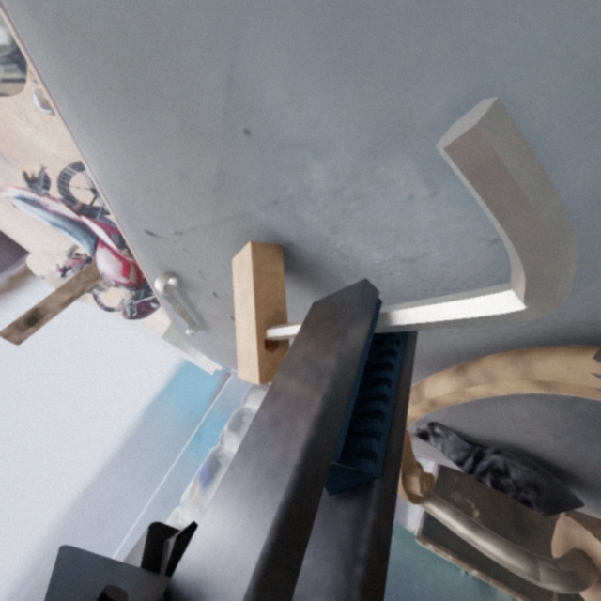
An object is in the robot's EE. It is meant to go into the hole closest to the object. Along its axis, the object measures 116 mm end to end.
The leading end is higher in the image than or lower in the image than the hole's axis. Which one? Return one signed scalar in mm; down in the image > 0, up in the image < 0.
-5.6
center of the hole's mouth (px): x=271, y=344
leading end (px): x=272, y=333
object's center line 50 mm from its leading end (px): x=330, y=324
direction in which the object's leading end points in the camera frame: [-0.50, 0.17, 0.85]
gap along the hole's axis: 3.3 mm
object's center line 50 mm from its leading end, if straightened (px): x=330, y=326
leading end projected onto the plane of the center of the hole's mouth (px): x=269, y=333
